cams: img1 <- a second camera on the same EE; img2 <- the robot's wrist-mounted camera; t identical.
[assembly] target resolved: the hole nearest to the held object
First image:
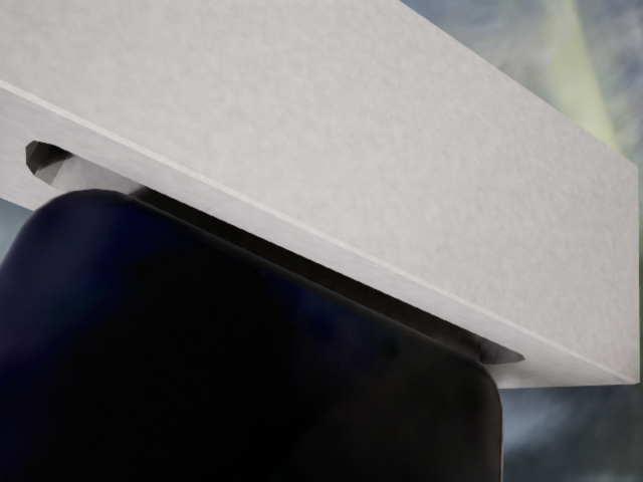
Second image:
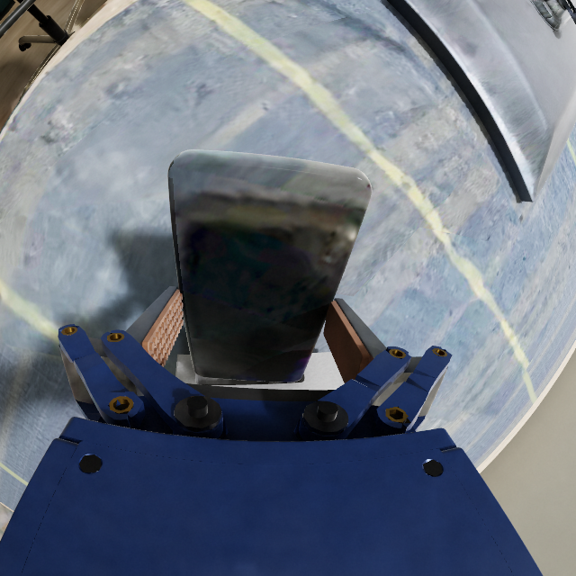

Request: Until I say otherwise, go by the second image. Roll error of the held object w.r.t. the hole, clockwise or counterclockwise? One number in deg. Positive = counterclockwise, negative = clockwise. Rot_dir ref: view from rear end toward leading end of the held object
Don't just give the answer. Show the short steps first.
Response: Across its leading end, its midline runs from (200, 372) to (294, 378)
Matched to the hole, that would run from (200, 376) to (294, 374)
So it's rolled about 6° clockwise
=> -6
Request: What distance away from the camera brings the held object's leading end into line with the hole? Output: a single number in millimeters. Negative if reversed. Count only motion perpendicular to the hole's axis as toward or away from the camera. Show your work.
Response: The second image: leading end at (247, 376), hole at (250, 377)
The first image: leading end at (318, 291), hole at (308, 278)
Let g be the gap along the axis, d the offset away from the second image's camera, and s the offset to the right in the second image
s ≈ -2.1 mm
In the second image it looks 0.3 mm out along the axis: 0.54 g + 0.84 d + 0.01 s = 0.3
In the first image it looks 1.6 mm out along the axis: 0.94 g + 0.29 d - 0.18 s = 1.6
Solving: g = 1.5 mm, d = -0.6 mm
=> 0.6
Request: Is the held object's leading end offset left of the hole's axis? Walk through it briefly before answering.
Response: Leading end at (247, 376), hole at (250, 377)
Gap along the axis ≈ 1.4 mm
Pushed straight in, it lands at (247, 377)
Its miss has a component of 2.9 px left
Scale that way ≈ 1.36 px/mm
Offset = 2.9 / 1.36 = 2.1 mm
=> Yes
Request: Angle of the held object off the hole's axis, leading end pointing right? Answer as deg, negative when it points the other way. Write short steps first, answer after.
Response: Leading end at (247, 376)
50 mm back along its center line: (251, 337)
If it were straight, that would be at (252, 331)
The difference has a component of 0.1 px left
At about 1.67 px/mm, that's 0.1 / 1.67 = 0.1 mm
Its rear end leans asin(0.1 / 50) = 0° that way
=> 0
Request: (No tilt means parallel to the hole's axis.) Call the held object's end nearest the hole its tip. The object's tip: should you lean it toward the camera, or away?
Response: toward
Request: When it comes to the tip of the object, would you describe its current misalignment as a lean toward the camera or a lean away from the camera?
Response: Away
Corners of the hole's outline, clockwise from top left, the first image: (24, 131), (535, 360), (478, 365), (26, 175)
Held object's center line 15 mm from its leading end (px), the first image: (297, 391)
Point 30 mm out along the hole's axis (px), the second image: (253, 352)
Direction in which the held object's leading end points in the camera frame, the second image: [-0.15, 0.70, 0.70]
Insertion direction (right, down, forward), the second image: [-0.16, 0.76, 0.63]
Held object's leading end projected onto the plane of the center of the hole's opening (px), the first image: (320, 283)
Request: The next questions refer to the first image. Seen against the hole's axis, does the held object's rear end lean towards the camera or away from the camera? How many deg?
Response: 4 degrees towards
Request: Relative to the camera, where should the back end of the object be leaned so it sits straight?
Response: Away from the camera
